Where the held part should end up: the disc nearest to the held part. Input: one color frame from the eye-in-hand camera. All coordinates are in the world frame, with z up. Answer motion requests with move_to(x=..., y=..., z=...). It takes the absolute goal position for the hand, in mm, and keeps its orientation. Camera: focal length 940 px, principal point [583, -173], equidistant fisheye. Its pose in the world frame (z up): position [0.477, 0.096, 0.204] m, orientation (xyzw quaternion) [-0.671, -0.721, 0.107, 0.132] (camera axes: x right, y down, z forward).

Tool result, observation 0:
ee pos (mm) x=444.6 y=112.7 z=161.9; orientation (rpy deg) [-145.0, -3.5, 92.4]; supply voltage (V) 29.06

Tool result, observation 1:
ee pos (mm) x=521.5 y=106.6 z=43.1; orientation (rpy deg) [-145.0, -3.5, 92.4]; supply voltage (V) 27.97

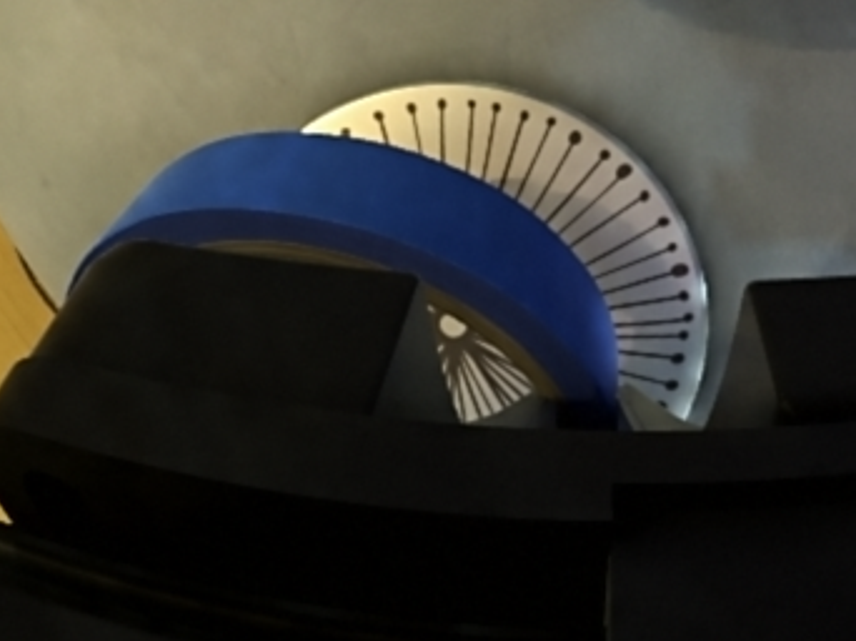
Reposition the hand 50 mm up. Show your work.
Now at x=521.5 y=106.6 z=43.1
Move by x=0.0 y=0.0 z=50.0
x: 521.5 + 0.0 = 521.5
y: 106.6 + 0.0 = 106.6
z: 43.1 + 50.0 = 93.1
So: move_to(x=521.5, y=106.6, z=93.1)

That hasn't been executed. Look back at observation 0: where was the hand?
x=444.6 y=112.7 z=161.9
